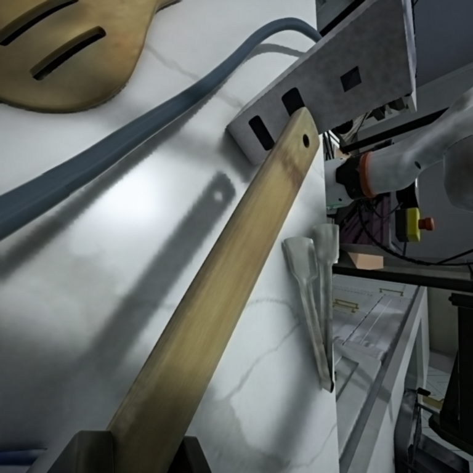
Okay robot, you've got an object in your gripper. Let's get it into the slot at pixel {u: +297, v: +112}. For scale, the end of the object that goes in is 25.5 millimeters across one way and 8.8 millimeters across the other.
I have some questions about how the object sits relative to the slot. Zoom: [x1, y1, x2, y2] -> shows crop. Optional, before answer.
[210, 20, 420, 230]
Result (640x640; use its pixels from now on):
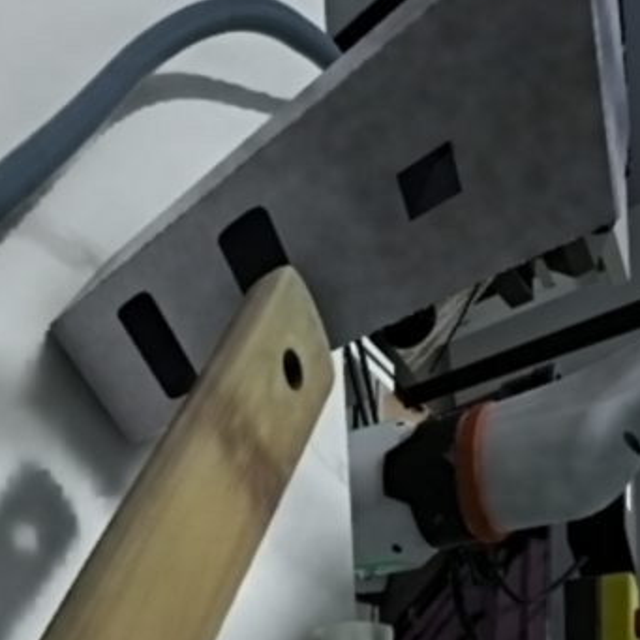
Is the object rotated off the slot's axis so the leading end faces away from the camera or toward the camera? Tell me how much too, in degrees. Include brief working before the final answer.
Leading end at x=299, y=322
50 mm back along its center line: x=211, y=486
If it were straight, that would be at x=210, y=486
The difference has a component of 0.3 px away from the camera
At about 4.76 px/mm, that's 0.3 / 4.76 = 0.1 mm
Its rear end leans asin(0.1 / 50) = 0° that way
Answer: 0 deg
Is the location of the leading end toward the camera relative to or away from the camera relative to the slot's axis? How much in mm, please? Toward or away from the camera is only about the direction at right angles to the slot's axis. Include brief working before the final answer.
Leading end at x=299, y=322, slot at x=266, y=282
Gap along the axis ≈ 19.2 mm
Pushed straight in, it lands at x=325, y=274
Its miss has a component of 37.2 px toward the camera
Scale that way ≈ 5.2 px/mm
Offset = 37.2 / 5.2 = 7.2 mm
Answer: toward, 7.2 mm
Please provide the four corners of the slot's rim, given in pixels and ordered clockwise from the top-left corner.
x=214, y=235, x=262, y=199, x=317, y=327, x=270, y=351
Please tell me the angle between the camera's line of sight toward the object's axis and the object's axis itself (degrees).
29 deg
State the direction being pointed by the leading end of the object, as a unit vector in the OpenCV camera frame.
[0.45, -0.79, 0.41]
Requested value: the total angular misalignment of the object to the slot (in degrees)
0 deg
